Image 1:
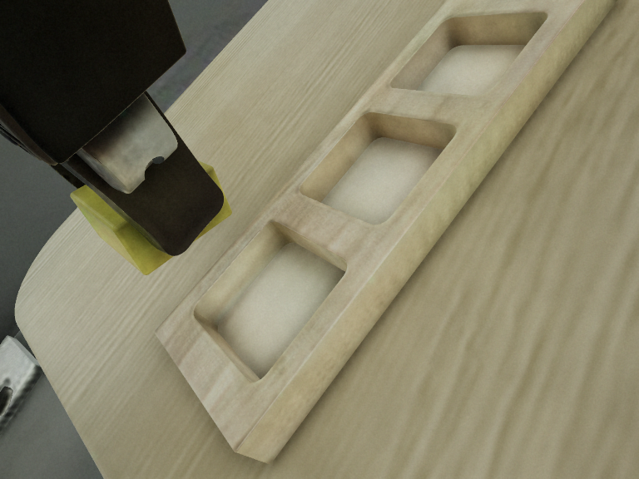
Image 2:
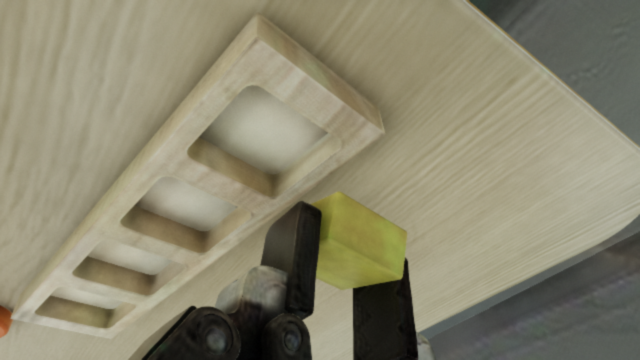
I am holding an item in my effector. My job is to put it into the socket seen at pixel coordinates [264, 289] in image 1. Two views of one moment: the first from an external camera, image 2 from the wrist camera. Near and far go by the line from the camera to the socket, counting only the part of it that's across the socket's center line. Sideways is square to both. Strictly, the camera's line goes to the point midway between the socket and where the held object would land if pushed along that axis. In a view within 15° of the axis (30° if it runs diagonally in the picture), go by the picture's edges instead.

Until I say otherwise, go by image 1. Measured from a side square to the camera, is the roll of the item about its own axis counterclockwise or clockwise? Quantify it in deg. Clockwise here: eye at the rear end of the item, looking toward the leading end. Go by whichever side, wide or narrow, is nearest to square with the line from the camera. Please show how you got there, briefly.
Across its leading end, its midline runs from (121, 256) to (206, 199)
Square to the camera, that would run from (117, 250) to (211, 203)
So it's rolled about 15° counterclockwise
Answer: 15 degrees counterclockwise

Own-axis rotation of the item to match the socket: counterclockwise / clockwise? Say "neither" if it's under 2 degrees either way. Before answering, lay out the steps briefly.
Across its leading end, its midline runs from (121, 256) to (206, 199)
Matched to the socket, that would run from (119, 254) to (208, 200)
So it's rolled about 6° counterclockwise
Answer: clockwise

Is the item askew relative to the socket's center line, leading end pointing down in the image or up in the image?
down

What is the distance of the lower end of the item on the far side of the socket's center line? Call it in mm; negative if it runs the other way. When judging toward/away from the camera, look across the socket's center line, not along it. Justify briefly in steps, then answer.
Image 1: leading end at (166, 226), socket at (264, 289)
Image 2: leading end at (345, 222), socket at (264, 149)
Let g be the gap along the axis, d the offset away from image 1's camera, and s the offset downward in image 1
s ≈ 4.1 mm
In image 1 it looks 35.3 mm out along the axis: 0.74 g + 0.67 d - 0.02 s = 35.3
In image 2 it looks 28.3 mm across the axis (right is positive): 0.79 d + 0.61 s = 28.3
Solving: g = 18.2 mm, d = 32.7 mm
Answer: 32.7

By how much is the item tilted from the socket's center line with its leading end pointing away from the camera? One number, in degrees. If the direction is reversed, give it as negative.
6

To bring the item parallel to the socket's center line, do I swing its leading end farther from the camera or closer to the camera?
closer
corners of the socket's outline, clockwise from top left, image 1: (271, 217), (354, 264), (254, 388), (188, 311)
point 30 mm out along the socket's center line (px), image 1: (191, 226)
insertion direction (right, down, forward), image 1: [0.47, 0.57, 0.67]
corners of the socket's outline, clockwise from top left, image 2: (251, 80), (345, 144), (273, 200), (180, 154)
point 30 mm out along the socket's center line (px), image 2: (262, 222)
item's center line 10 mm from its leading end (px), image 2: (340, 248)
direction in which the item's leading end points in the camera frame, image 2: [0.21, -0.83, 0.52]
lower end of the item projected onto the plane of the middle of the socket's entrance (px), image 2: (339, 182)
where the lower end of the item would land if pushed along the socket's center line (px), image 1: (205, 258)
